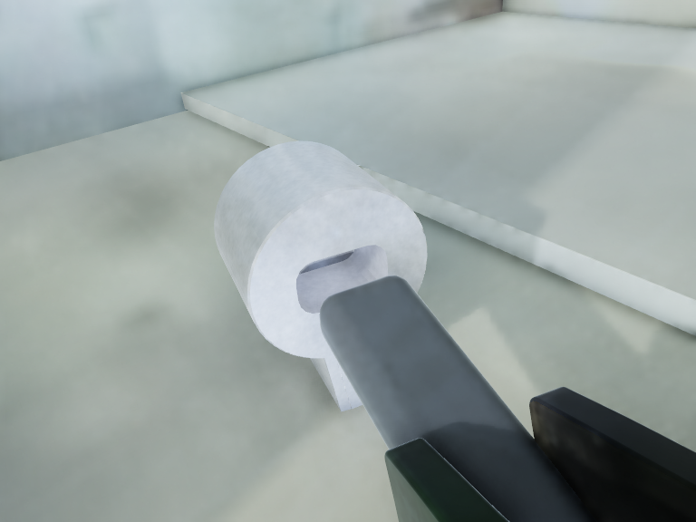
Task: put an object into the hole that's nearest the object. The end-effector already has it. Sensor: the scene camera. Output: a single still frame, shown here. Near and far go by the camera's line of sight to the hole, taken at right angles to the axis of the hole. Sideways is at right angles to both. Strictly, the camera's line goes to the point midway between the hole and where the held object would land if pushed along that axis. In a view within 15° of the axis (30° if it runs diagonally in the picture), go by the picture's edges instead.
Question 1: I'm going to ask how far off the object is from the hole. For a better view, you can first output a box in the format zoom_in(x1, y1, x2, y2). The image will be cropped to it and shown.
zoom_in(120, 102, 540, 522)
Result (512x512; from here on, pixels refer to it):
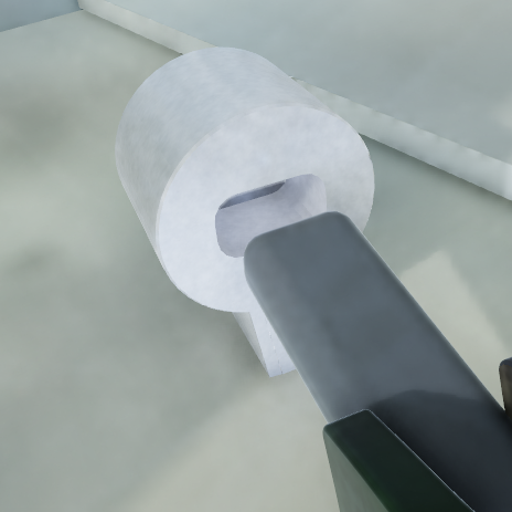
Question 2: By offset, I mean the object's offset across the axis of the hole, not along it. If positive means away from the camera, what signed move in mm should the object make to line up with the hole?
+1.6 mm
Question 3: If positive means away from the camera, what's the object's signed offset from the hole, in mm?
-1.6 mm
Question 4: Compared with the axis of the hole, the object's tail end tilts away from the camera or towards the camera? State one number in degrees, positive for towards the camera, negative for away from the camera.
-9
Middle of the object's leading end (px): (290, 237)
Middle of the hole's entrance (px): (272, 216)
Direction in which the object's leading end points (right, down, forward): [-0.42, -0.59, 0.69]
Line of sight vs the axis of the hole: 39°
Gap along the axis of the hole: 11.1 mm
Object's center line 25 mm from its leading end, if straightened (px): (349, 310)
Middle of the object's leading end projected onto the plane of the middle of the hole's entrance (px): (268, 211)
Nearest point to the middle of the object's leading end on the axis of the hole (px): (293, 242)
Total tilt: 10°
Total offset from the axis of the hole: 1.6 mm
